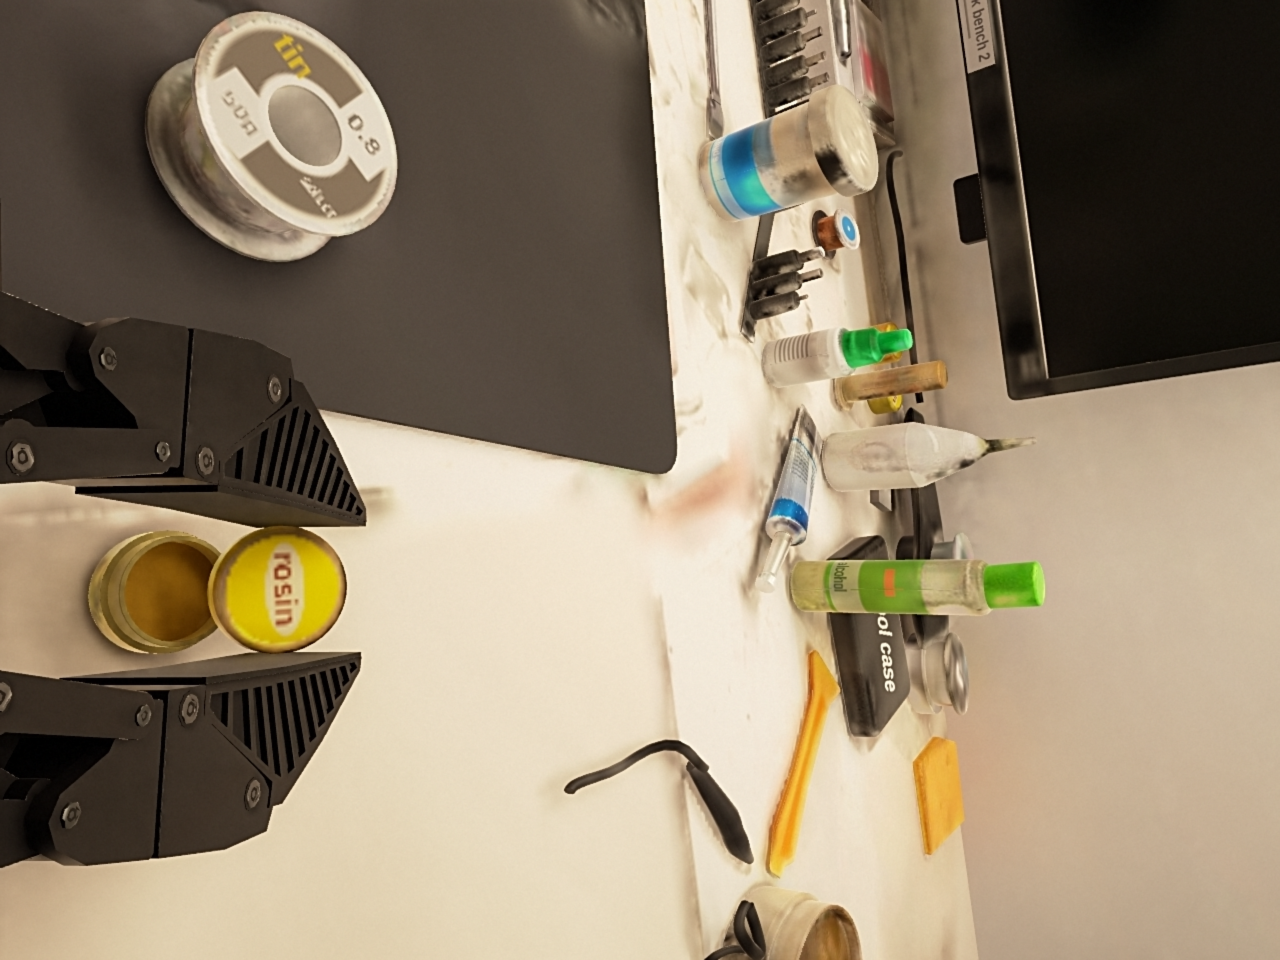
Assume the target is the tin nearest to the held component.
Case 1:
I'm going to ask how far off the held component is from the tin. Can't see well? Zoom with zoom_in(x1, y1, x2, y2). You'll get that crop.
zoom_in(60, 470, 480, 890)
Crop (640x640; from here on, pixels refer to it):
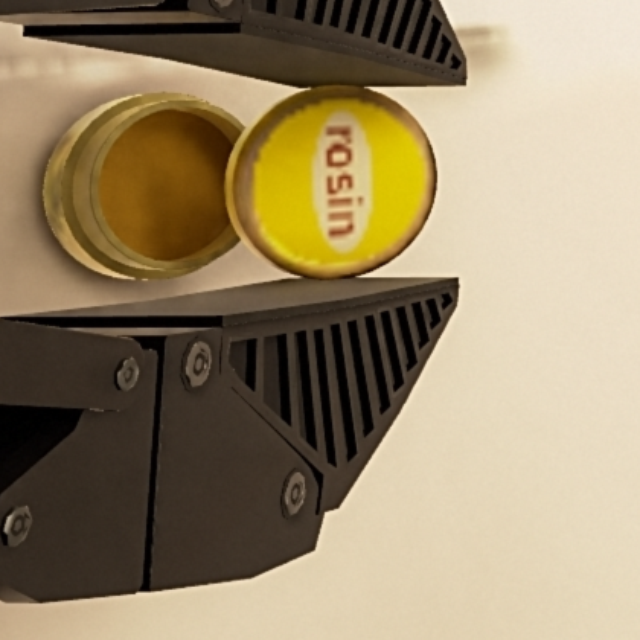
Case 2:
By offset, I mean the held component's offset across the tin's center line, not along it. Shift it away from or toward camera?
Toward
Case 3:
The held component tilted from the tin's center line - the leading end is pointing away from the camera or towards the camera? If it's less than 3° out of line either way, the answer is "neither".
Away
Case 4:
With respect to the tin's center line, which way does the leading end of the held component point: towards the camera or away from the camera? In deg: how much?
Away, 17°
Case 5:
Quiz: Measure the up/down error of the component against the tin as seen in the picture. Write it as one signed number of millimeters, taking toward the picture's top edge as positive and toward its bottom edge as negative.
-1 mm
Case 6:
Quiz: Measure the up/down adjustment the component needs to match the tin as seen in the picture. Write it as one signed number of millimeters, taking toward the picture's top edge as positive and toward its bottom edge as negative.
+1 mm
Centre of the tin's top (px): (182,183)
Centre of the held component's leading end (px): (329,182)
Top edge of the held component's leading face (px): (328,87)
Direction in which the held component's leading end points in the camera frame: [-0.58, 0.12, 0.81]
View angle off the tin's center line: 24°
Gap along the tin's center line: 18 mm
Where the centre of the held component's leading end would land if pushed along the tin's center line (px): (272,184)
